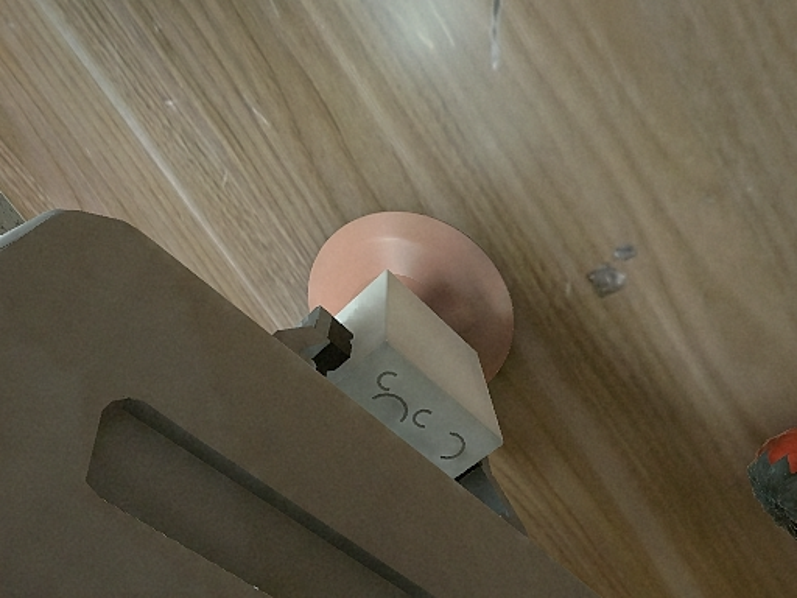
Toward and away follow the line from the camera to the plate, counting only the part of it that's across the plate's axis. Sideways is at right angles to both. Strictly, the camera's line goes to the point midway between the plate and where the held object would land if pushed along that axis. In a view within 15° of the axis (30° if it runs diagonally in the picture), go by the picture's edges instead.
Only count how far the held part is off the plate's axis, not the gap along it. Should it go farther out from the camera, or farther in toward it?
Farther out from the camera, 1.7 mm.
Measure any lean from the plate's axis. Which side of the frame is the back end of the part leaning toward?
Right
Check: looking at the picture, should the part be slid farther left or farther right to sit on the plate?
Farther left
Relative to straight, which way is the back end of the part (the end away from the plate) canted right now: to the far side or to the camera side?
Camera side
